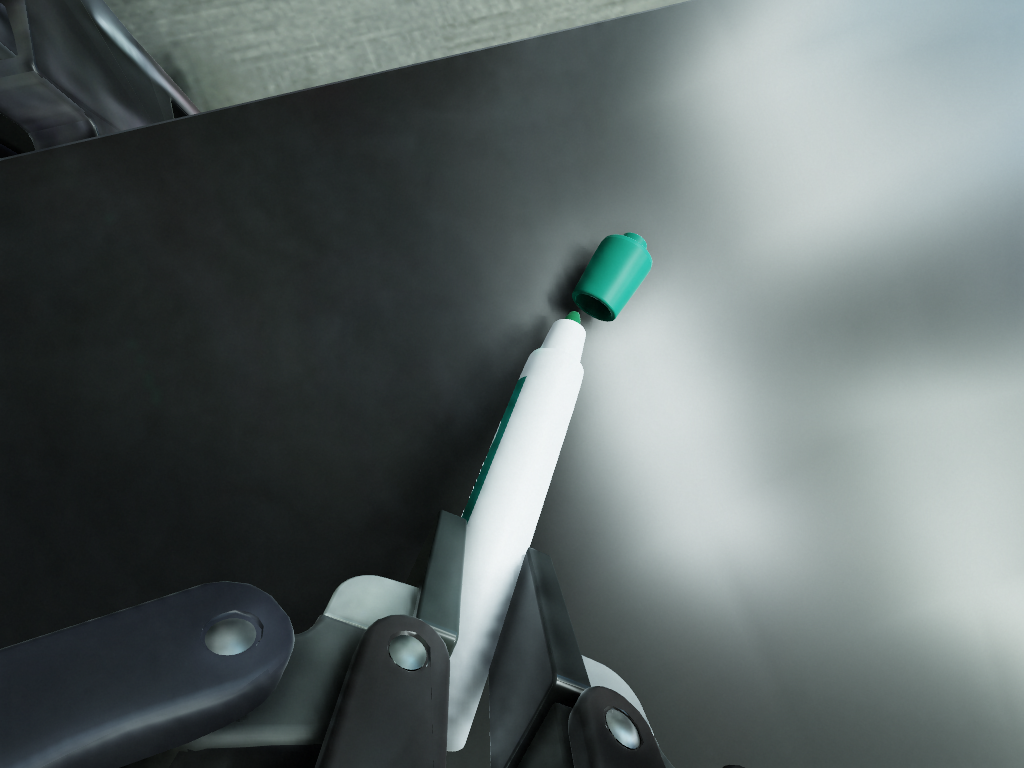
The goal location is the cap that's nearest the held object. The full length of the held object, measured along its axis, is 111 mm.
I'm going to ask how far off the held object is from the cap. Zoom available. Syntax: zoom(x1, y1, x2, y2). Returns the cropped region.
zoom(500, 260, 670, 430)
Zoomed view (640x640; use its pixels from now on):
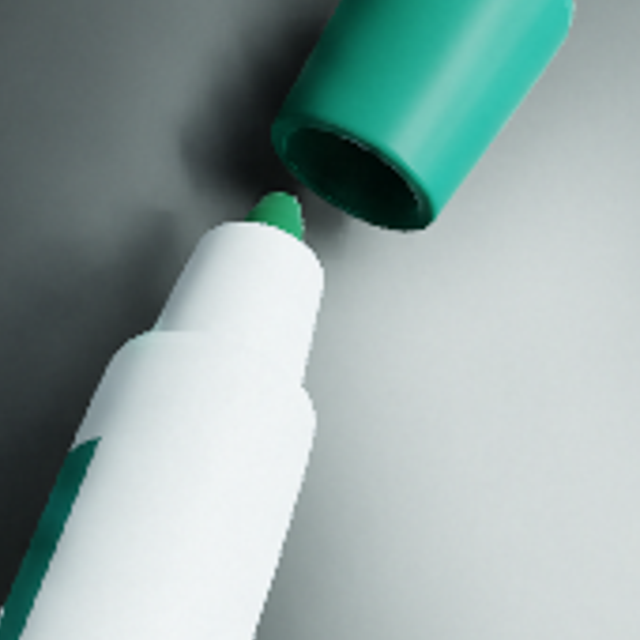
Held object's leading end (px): (282, 203)
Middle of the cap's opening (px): (349, 177)
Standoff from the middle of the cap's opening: 6.3 mm
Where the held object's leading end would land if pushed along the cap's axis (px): (321, 146)

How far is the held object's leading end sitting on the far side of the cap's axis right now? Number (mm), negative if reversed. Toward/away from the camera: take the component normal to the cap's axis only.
-2.2

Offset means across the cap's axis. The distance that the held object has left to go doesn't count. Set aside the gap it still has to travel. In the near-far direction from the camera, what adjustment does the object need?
Move it farther from the camera.

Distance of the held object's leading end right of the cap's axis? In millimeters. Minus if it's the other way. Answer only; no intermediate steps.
-3.6

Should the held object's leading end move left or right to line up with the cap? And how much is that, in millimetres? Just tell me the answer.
3.6 mm right

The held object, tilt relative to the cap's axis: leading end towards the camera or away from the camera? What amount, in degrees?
19° away

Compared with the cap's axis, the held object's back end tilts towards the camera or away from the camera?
Towards

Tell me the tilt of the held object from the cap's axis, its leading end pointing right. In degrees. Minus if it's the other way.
-11

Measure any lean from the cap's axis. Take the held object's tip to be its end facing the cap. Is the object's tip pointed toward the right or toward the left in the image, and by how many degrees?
Toward the left, 11°
